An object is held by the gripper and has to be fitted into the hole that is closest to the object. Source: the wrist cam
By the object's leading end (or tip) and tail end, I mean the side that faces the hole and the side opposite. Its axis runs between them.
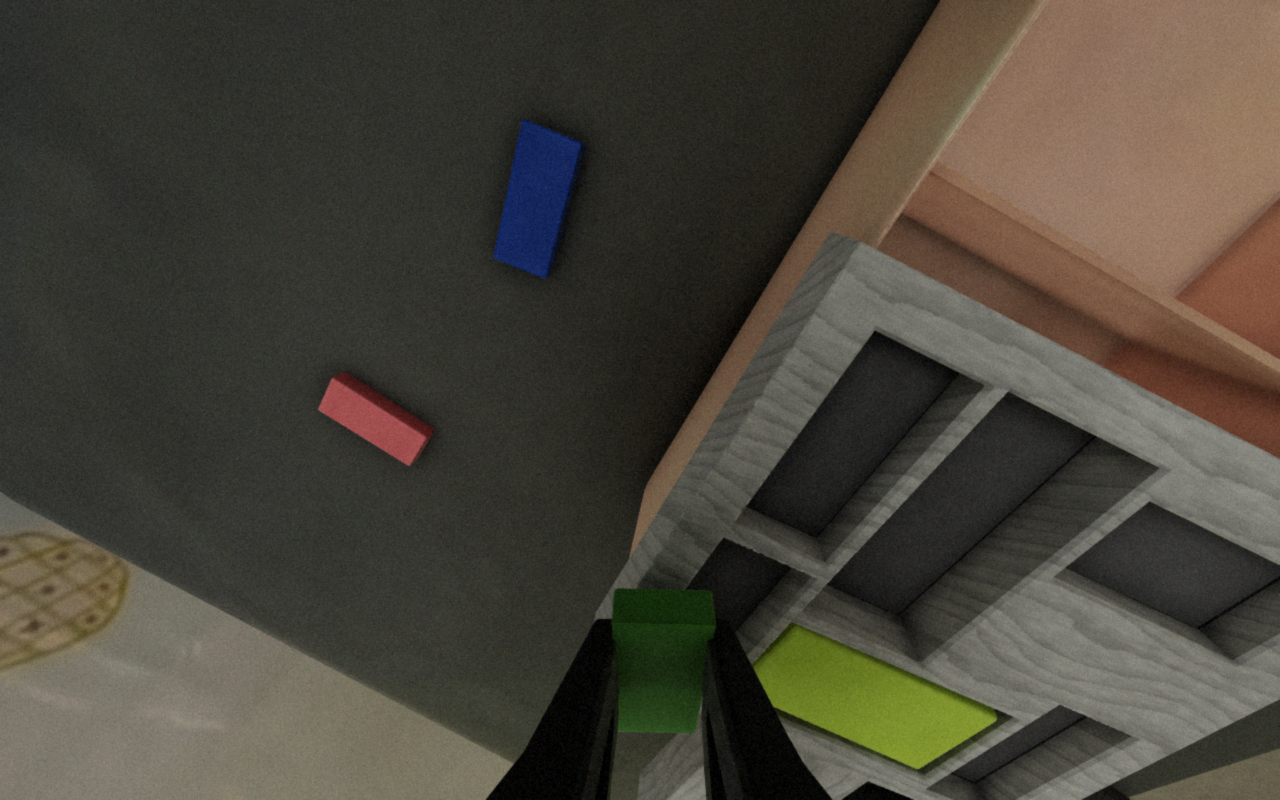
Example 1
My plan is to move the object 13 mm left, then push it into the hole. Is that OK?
No. That move goes the wrong way. Tilt the object's tail end 5° left and 7° closer to the camera, pivoting on its leading end. Twist it 23° clockwise, as seen from its tail end. Shift the object 13 mm right. Then slide it straight in.
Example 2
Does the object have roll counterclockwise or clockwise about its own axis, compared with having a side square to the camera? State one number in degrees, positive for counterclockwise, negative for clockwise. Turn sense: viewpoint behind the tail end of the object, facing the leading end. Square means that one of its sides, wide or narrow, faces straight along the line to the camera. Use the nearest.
-3
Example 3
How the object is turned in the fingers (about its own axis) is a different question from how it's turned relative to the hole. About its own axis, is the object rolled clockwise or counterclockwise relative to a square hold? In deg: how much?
Clockwise, 2°
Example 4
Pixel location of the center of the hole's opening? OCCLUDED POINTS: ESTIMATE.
[716, 623]
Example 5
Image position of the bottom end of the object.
[658, 649]
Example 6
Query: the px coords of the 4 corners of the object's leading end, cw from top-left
[613, 586], [712, 588], [693, 699], [615, 697]
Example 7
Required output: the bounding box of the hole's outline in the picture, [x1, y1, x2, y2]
[632, 538, 814, 692]
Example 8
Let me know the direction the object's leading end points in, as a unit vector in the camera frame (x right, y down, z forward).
[0.01, -0.53, 0.85]
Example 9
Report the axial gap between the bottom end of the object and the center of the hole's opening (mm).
8 mm
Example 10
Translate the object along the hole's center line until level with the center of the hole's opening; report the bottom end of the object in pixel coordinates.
[660, 618]
